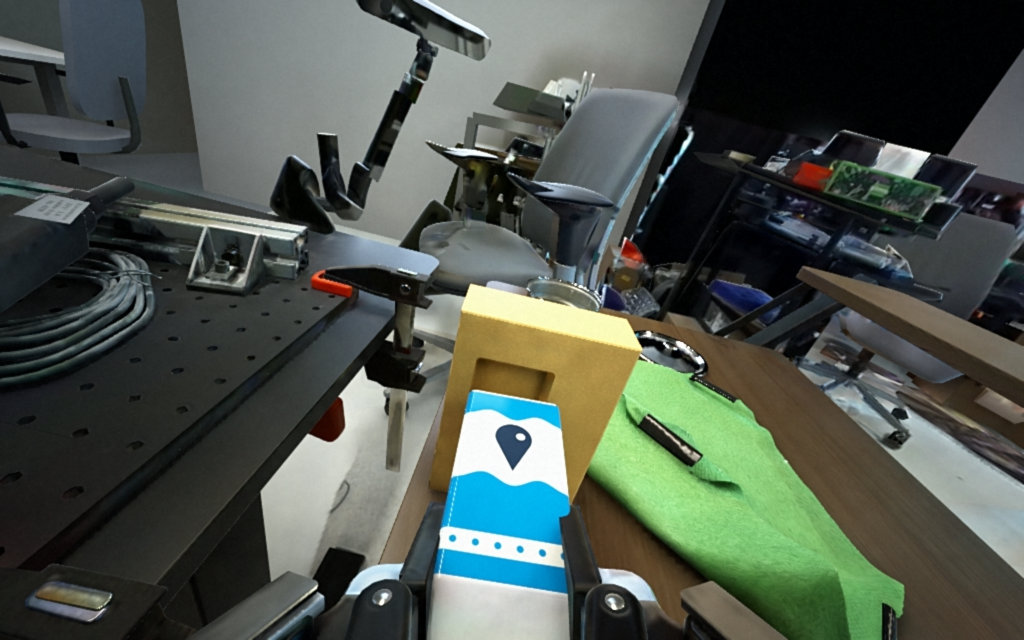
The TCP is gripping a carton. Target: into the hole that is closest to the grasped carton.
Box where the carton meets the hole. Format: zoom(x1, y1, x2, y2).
zoom(330, 180, 790, 640)
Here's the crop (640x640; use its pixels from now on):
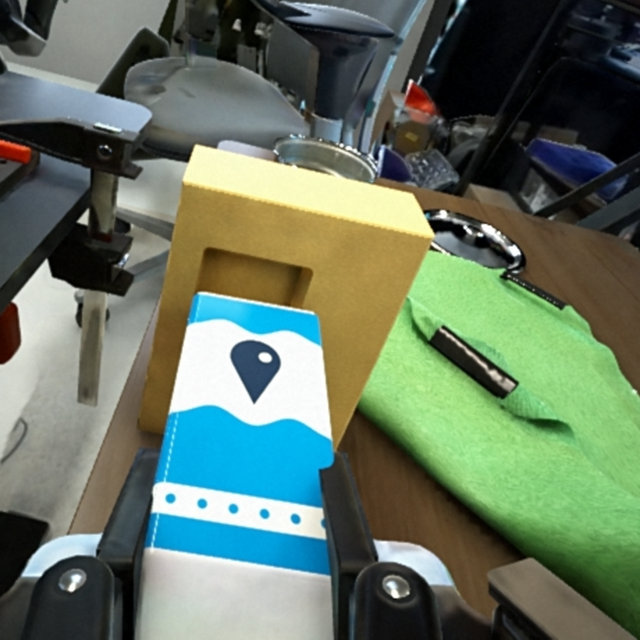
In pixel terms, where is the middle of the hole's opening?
(248, 301)
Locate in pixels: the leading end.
(246, 345)
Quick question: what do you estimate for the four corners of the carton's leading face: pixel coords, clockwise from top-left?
(196, 288), (317, 309), (291, 396), (181, 378)
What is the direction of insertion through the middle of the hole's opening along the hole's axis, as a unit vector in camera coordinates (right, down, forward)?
[0.03, -0.45, 0.89]
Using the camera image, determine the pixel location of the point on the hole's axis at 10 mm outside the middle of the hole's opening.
(246, 319)
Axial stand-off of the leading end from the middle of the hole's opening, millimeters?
24.5 mm
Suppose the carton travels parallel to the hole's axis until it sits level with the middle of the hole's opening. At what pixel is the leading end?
(249, 298)
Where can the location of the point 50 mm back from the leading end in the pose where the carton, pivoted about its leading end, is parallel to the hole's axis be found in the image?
(236, 492)
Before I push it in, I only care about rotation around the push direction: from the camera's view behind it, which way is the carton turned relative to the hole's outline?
Counterclockwise
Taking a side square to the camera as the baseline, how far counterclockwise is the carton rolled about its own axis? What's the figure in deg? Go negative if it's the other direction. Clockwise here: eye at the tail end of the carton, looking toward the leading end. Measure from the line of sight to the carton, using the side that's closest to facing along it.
-7
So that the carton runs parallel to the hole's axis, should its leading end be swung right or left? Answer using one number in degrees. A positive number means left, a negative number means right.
0
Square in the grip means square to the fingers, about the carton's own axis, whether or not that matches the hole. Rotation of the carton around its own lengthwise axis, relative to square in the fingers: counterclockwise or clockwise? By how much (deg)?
Clockwise, 10 degrees
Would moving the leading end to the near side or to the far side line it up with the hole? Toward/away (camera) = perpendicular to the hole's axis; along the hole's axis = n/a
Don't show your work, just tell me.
Far side
